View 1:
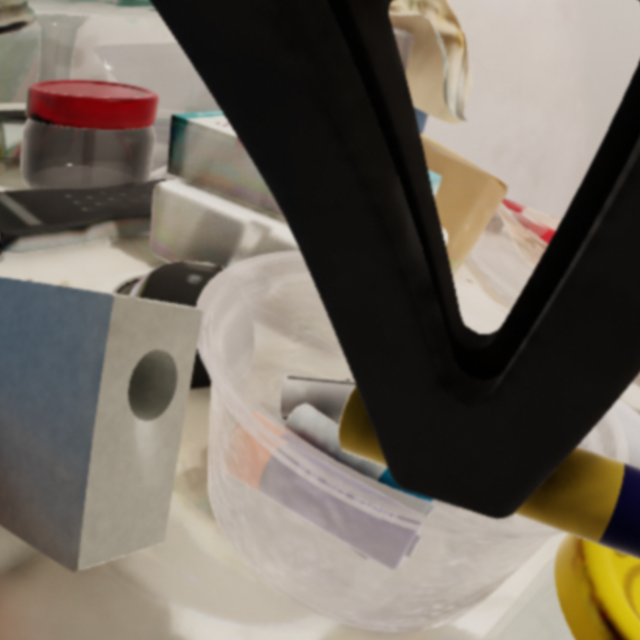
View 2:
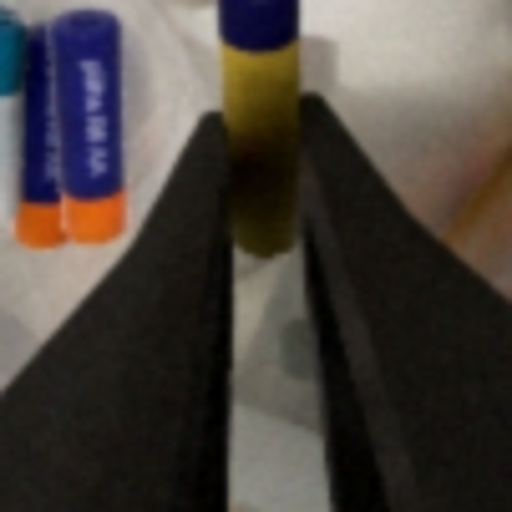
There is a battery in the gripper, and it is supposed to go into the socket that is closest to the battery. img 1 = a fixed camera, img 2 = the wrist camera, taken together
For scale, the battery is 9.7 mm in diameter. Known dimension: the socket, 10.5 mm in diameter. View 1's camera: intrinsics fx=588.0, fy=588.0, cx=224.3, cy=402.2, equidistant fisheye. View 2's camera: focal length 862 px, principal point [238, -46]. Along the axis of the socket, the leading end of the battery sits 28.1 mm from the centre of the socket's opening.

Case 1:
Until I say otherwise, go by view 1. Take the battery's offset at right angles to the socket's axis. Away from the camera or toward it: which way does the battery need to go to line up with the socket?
toward

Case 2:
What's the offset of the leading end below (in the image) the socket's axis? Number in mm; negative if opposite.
-3.4

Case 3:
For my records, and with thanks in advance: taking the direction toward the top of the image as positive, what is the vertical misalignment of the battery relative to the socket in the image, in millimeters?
+3.4 mm

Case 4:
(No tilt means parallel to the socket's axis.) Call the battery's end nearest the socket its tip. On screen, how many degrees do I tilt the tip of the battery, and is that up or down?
3°, down

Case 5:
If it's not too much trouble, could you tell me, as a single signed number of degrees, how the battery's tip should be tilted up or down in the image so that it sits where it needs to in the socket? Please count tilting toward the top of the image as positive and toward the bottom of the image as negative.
-3°

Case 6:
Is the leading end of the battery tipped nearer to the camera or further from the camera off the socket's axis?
nearer

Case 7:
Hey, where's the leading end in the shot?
[352, 413]

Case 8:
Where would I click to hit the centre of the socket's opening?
[153, 385]

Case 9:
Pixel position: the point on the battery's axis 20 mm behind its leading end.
[501, 465]

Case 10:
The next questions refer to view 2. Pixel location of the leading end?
[265, 233]

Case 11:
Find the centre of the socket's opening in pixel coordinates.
[307, 349]

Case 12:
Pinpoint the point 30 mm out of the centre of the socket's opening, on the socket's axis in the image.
[310, 222]

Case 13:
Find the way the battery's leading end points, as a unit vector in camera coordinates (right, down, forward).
[0.04, 0.87, 0.49]

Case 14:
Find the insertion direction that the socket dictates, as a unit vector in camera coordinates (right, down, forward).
[0.03, 0.83, 0.55]

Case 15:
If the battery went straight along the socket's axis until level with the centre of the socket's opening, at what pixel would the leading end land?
[268, 351]

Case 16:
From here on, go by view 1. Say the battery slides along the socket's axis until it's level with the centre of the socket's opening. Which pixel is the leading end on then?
[180, 368]

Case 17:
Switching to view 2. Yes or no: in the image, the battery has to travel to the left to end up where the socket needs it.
No

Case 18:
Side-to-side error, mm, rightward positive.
-6.1 mm
